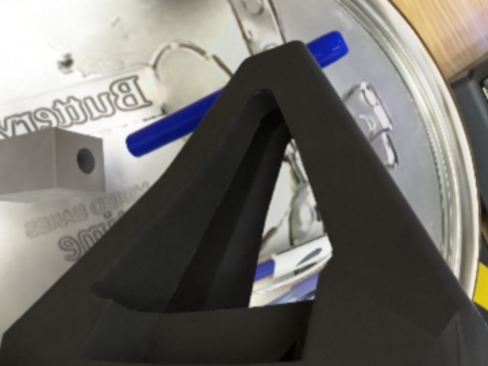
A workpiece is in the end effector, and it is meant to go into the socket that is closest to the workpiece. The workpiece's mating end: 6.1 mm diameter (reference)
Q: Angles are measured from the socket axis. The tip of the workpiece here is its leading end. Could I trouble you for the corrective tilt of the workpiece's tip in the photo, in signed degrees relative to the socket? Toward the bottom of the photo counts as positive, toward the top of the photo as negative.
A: -12.1°

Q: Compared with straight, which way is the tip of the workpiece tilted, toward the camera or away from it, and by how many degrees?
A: Toward the camera, 5.1°

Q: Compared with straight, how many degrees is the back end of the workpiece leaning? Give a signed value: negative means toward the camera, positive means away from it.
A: +5.1°

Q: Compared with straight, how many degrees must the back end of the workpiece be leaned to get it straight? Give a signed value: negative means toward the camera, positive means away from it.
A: -5.1°

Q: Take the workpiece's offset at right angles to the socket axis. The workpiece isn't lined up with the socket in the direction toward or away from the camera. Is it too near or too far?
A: Too near

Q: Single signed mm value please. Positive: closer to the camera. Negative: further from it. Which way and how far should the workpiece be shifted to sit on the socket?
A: -3.4

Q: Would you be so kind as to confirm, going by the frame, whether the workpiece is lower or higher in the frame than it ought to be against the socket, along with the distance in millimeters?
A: Higher, 1.3 mm
